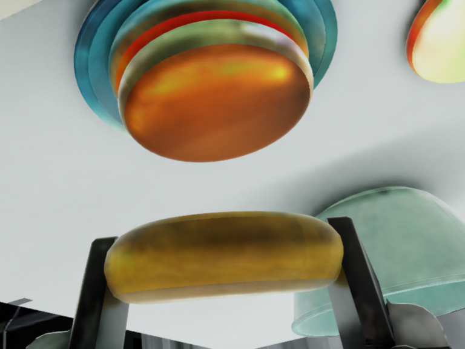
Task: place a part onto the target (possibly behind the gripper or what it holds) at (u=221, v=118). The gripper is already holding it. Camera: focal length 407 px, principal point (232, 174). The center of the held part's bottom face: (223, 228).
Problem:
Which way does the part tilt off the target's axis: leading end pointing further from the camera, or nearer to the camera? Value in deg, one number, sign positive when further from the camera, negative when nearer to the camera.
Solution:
-13
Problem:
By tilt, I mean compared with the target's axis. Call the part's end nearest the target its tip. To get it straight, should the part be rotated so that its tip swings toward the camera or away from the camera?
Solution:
Away from the camera
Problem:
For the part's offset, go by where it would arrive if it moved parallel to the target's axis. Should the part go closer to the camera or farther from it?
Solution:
Farther
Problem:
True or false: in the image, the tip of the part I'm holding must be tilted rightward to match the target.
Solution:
False
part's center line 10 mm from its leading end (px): (225, 263)
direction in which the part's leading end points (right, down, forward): [-0.08, -0.95, 0.30]
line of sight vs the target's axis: 51 degrees
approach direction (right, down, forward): [-0.17, -0.84, 0.51]
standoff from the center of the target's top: 43 mm
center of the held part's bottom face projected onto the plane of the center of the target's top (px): (204, 113)
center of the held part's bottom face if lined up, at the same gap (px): (242, 230)
